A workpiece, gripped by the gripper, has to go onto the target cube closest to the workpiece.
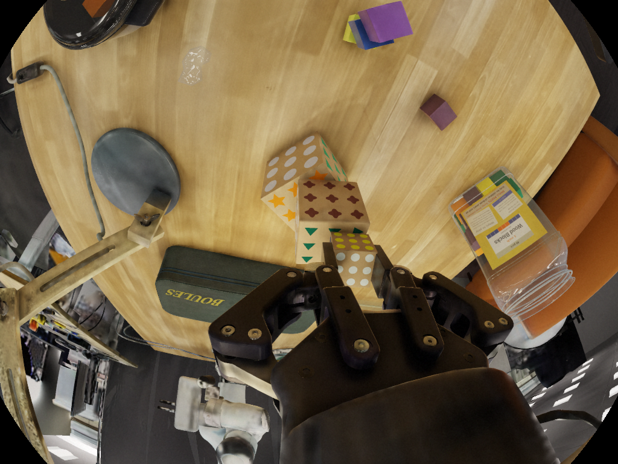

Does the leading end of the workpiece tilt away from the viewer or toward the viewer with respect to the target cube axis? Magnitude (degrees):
24° away
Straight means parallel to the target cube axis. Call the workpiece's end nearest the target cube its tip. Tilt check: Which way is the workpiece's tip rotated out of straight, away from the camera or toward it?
The tip is rotated 24° away from the camera.
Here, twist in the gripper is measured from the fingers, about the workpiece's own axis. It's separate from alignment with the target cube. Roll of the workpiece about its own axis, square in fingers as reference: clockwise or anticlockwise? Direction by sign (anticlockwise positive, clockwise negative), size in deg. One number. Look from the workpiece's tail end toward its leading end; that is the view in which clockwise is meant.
-1
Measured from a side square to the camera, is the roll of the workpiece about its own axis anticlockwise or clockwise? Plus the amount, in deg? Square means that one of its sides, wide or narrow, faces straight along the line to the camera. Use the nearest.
22° clockwise
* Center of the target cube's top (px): [330, 246]
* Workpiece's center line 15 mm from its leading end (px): [349, 259]
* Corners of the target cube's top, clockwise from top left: [299, 221], [371, 224], [354, 265], [295, 264]
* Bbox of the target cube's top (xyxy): [295, 221, 371, 265]
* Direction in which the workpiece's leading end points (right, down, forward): [0.01, -0.39, 0.92]
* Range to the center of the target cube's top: 19.4 cm
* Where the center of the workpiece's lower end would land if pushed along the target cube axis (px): [345, 242]
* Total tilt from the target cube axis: 24°
